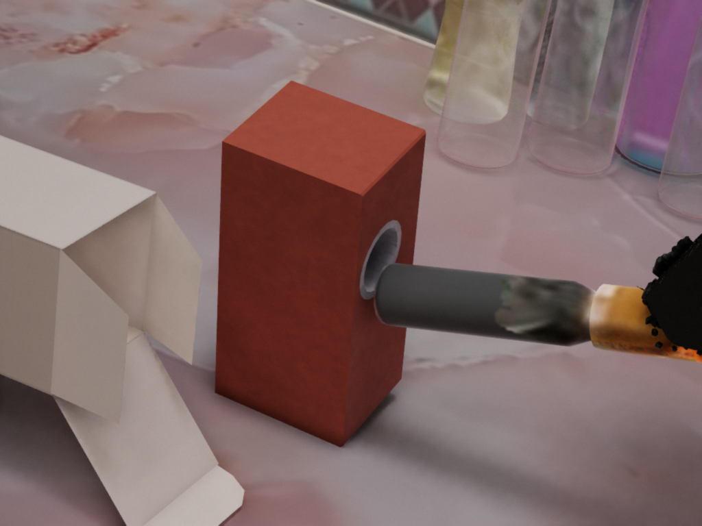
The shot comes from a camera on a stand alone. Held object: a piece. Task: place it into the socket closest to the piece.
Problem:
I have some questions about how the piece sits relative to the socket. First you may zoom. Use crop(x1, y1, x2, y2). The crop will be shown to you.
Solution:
crop(330, 160, 610, 440)
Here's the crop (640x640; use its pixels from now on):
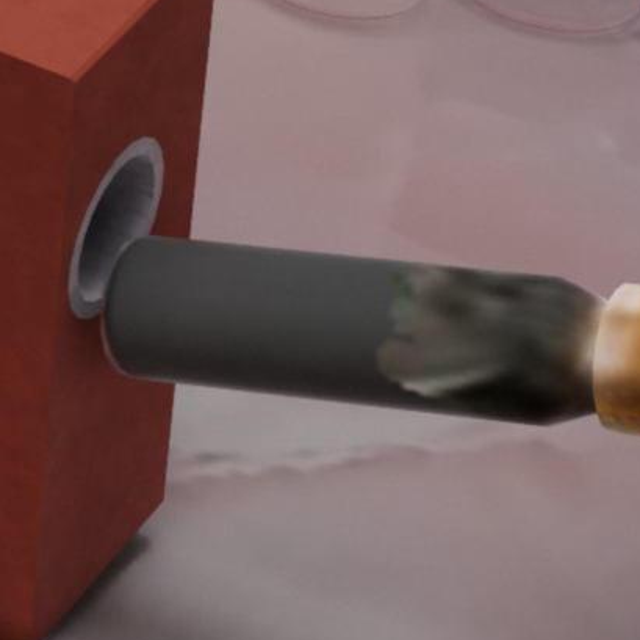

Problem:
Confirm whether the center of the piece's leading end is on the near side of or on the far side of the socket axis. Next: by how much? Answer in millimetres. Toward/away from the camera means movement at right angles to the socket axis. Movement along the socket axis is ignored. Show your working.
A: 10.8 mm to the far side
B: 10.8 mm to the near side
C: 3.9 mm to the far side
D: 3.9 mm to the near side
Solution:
Leading end at (131, 305), socket at (116, 228)
Gap along the axis ≈ 3.7 mm
Pushed straight in, it lands at (103, 294)
Its miss has a component of 12.0 px to the far side
Scale that way ≈ 3.04 px/mm
Offset = 12.0 / 3.04 = 3.9 mm
=> C

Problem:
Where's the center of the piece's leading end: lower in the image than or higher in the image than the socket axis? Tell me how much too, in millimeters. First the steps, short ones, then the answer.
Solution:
Leading end at (131, 305), socket at (116, 228)
Gap along the axis ≈ 3.7 mm
Pushed straight in, it lands at (103, 294)
Its miss has a component of 66.1 px toward the bottom of the picture
Scale that way ≈ 8.86 px/mm
Offset = 66.1 / 8.86 = 7.5 mm
=> 7.5 mm lower

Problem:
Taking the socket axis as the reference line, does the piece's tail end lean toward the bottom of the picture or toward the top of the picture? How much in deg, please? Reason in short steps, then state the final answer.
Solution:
Leading end at (131, 305)
50 mm back along its center line: (541, 351)
If it were straight, that would be at (530, 466)
The difference has a component of 110.9 px toward the top of the picture
At about 9.2 px/mm, that's 110.9 / 9.2 = 12.1 mm
Its tail end leans asin(12.1 / 50) = 14° that way, so its leading end points toward the bottom of the picture
=> 14° up

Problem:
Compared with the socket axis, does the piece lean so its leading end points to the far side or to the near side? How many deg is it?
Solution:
8° to the far side

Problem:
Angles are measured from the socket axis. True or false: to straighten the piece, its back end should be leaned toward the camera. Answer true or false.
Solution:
false

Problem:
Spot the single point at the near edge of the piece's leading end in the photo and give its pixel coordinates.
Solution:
(100, 295)

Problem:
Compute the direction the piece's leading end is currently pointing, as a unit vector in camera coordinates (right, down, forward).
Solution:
[-0.88, -0.09, 0.46]

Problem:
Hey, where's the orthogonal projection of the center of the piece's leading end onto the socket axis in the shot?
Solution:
(145, 239)
